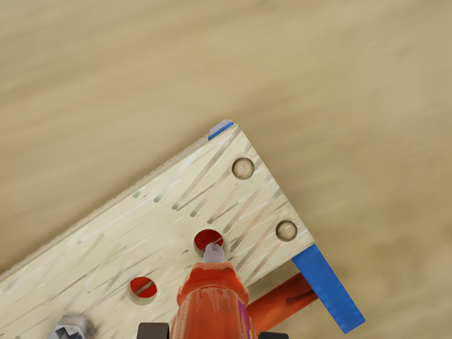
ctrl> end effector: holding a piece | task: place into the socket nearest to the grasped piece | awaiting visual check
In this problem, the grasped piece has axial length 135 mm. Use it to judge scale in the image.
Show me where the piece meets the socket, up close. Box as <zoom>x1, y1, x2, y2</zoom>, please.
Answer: <zoom>160, 210, 260, 310</zoom>
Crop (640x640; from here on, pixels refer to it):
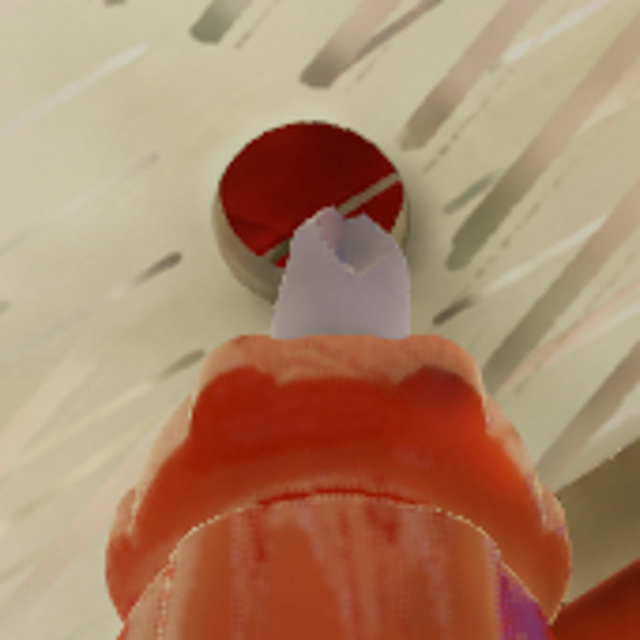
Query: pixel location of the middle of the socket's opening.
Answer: (310,216)
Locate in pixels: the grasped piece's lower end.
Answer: (340,236)
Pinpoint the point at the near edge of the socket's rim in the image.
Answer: (311,122)
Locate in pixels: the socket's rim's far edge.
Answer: (309,310)
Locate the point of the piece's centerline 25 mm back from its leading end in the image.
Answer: (340,346)
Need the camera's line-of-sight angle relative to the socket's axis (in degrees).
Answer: 16.6°
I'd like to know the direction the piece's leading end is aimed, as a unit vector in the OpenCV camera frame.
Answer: [-0.03, -0.13, 0.99]
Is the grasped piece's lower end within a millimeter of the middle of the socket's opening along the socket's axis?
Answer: yes
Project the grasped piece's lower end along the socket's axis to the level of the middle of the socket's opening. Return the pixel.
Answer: (340,236)
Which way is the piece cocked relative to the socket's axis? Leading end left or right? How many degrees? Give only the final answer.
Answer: right, 0.1°
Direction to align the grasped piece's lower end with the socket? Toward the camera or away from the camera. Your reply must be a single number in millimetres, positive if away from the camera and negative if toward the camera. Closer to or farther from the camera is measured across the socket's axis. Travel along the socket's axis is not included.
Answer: -1.5
